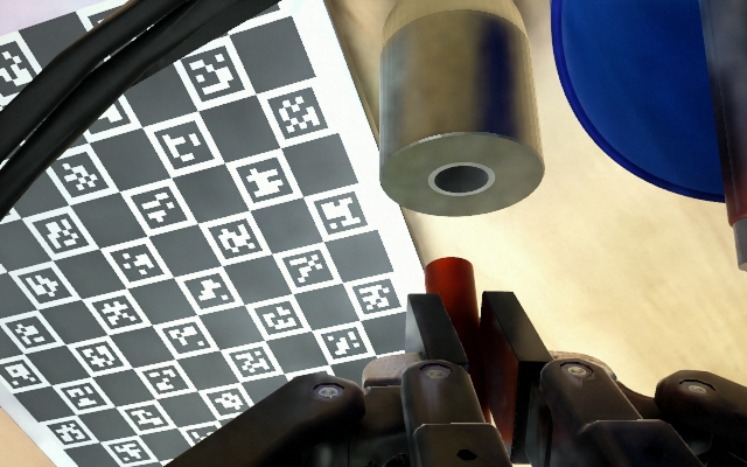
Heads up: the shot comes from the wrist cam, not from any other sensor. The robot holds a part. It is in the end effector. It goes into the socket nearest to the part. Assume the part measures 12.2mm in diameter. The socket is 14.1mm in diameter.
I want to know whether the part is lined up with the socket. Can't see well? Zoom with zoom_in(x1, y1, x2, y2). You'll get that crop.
zoom_in(330, 140, 560, 370)
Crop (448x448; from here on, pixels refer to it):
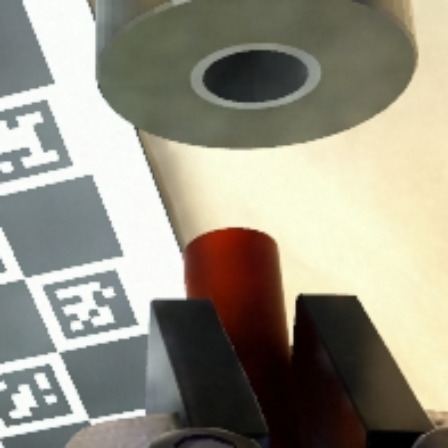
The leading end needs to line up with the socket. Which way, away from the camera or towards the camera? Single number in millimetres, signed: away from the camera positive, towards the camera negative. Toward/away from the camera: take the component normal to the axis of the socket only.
0
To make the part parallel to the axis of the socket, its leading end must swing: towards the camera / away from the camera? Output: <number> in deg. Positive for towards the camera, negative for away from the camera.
4
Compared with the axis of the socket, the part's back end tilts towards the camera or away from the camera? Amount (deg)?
towards, 4°
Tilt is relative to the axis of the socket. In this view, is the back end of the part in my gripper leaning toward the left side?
No
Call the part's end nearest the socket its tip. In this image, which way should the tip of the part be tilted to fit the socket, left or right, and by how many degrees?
Right, 2 degrees
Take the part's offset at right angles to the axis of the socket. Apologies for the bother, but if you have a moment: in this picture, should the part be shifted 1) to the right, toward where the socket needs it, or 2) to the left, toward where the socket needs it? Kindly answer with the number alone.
1
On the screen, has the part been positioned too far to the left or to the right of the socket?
It has been positioned too far to the left.
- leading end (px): [230, 247]
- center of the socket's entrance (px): [255, 77]
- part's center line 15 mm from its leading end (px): [240, 357]
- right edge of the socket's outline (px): [308, 74]
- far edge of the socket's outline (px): [256, 102]
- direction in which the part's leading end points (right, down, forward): [-0.03, -0.86, 0.50]
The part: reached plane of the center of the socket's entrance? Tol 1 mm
no
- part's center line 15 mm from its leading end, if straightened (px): [235, 360]
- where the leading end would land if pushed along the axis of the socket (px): [222, 79]
